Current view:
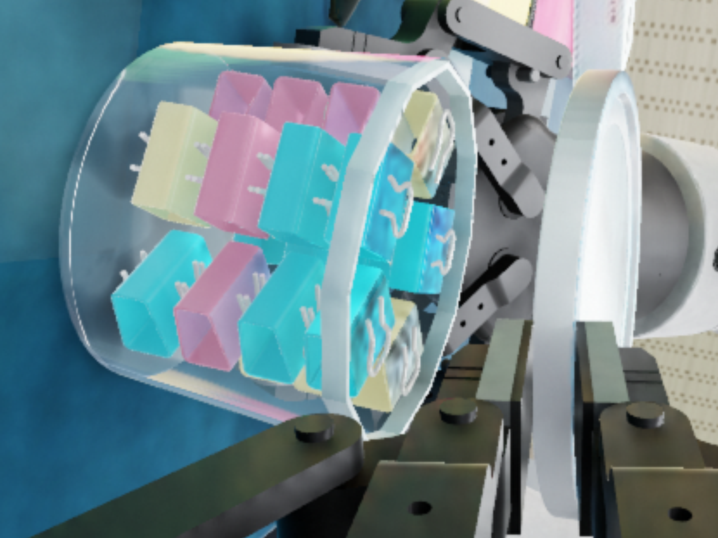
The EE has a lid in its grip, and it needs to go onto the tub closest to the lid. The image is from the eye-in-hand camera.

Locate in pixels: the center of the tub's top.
[424, 259]

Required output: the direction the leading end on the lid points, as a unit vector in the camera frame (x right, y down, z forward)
[-0.97, -0.07, 0.23]

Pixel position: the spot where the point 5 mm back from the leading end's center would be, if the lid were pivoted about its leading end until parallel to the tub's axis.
[601, 296]

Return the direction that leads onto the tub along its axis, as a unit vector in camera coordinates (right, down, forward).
[-0.97, -0.18, 0.17]

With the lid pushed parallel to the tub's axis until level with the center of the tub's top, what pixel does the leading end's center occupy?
[422, 262]

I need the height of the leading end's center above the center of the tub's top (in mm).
40.5 mm

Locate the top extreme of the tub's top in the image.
[460, 70]

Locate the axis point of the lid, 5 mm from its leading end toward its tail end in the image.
[601, 294]

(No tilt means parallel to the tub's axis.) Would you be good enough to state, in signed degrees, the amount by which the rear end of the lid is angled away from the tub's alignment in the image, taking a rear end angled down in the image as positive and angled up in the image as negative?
-6°

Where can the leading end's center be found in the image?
[581, 292]

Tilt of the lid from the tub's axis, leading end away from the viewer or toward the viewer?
away

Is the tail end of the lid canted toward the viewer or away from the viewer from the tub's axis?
toward

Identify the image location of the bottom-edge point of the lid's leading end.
[563, 511]

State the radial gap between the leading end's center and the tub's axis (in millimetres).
1.5 mm
